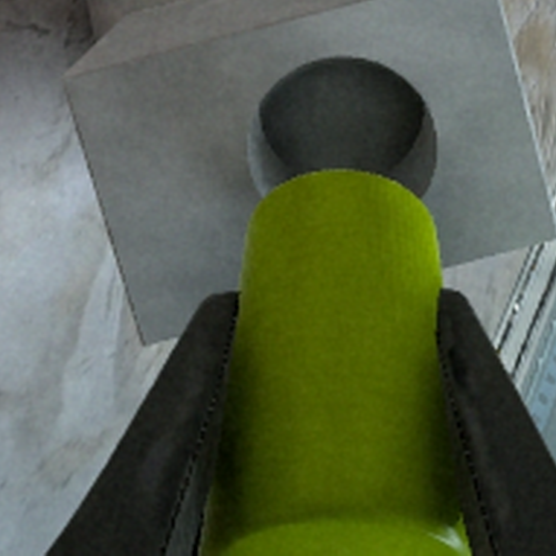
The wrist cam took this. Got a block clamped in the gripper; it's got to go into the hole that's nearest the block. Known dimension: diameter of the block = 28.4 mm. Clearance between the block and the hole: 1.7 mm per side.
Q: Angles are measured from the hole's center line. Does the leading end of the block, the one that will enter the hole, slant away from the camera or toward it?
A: toward
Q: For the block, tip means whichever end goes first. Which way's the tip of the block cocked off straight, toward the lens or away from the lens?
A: Toward
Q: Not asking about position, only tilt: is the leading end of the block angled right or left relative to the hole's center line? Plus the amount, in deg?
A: Right, 1°
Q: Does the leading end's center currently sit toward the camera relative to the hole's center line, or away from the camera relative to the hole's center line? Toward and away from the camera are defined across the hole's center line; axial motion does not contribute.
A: Away
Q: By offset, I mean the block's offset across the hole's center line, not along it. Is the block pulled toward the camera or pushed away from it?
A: pushed
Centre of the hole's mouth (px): (342, 149)
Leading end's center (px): (341, 232)
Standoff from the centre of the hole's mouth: 0.011 m
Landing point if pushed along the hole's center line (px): (340, 190)
